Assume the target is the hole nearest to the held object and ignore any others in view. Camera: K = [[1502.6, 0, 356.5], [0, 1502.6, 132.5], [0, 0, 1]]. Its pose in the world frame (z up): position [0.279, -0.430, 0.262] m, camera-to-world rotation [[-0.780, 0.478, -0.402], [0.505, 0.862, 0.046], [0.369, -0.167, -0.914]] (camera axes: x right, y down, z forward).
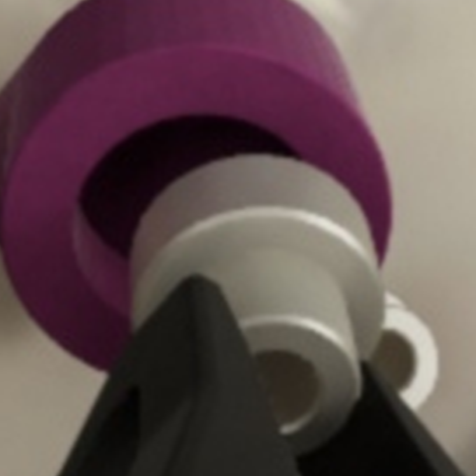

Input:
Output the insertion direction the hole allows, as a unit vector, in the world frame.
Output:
[-0.44, -0.40, -0.80]
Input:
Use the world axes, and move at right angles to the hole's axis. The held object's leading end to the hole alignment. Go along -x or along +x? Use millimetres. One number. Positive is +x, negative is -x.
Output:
5.2
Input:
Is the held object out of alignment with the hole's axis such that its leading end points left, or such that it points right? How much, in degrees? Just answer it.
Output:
1° right
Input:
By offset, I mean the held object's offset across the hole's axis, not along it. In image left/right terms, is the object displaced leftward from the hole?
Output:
No
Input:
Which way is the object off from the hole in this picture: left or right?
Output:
right
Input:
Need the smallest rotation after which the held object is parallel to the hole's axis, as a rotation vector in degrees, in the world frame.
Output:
[3, -2, 0]
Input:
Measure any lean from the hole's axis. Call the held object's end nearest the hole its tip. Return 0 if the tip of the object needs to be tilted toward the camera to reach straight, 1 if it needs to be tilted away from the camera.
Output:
1
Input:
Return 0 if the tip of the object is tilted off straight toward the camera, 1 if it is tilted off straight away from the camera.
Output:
0
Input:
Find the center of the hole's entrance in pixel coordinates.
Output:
[199, 228]
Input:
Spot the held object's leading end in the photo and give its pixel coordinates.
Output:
[252, 259]
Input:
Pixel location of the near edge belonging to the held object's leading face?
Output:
[236, 156]
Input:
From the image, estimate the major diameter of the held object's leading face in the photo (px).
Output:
241
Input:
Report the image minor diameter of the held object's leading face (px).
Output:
200
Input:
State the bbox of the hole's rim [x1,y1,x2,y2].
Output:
[72, 113, 323, 334]
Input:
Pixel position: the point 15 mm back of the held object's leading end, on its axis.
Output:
[262, 332]
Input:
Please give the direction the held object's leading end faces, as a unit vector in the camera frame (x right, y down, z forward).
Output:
[-0.14, -0.48, 0.87]
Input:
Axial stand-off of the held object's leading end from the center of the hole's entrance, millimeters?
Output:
10.7 mm
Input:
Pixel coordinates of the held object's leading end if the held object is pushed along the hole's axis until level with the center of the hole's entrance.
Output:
[244, 218]
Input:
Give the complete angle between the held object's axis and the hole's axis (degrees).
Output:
4
